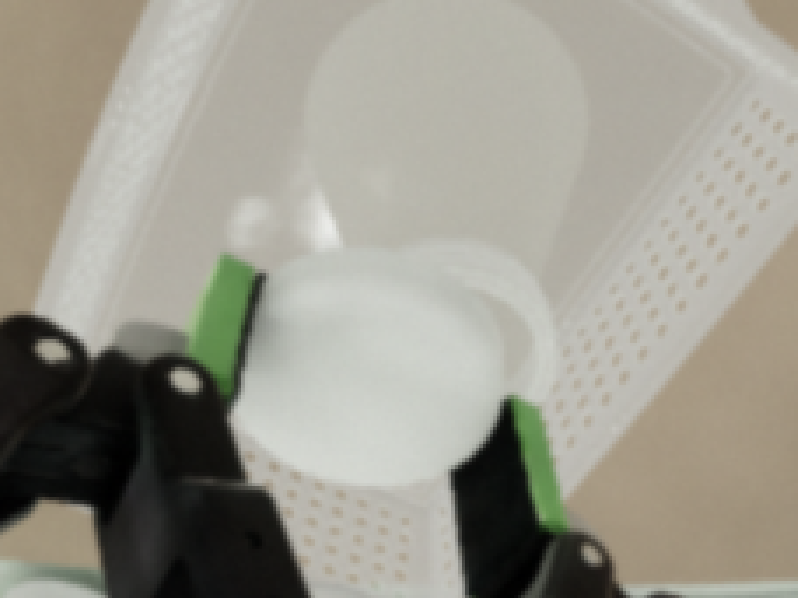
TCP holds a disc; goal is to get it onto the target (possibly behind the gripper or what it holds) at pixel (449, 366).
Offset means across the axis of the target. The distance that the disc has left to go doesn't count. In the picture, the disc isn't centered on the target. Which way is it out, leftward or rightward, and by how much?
Leftward, 16.4 mm

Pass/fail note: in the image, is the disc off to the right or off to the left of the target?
Off to the left

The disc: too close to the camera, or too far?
Too close

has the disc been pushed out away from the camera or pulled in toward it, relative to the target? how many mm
pulled in toward the camera, 6.7 mm

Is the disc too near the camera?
Yes

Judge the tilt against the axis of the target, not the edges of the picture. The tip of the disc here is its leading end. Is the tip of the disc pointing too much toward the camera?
Yes
